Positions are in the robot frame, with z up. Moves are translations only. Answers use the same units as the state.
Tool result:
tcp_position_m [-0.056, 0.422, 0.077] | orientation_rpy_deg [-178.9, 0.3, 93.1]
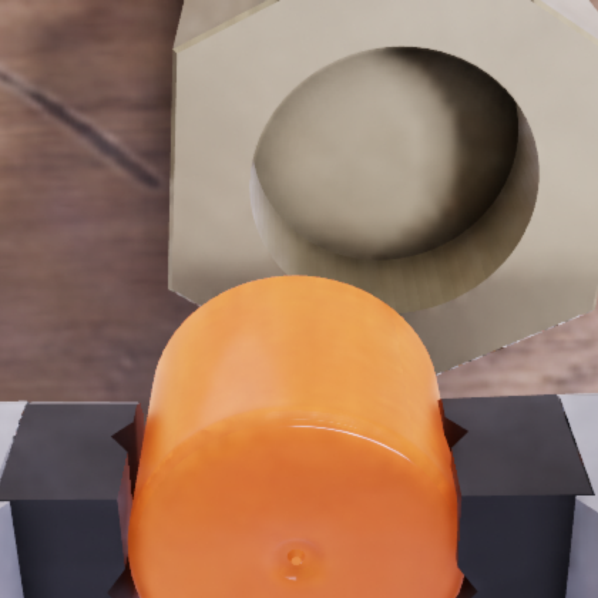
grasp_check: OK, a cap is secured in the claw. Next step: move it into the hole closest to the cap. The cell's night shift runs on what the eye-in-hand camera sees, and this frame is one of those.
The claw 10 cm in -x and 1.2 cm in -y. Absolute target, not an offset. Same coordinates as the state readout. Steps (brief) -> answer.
Now at [-0.056, 0.422, 0.077]
Move by [-0.100, -0.012, 0.000]
x: -0.056 - 0.100 = -0.156
y: 0.422 - 0.012 = 0.410
z: 0.077 + 0.000 = 0.077
=> [-0.156, 0.410, 0.077]
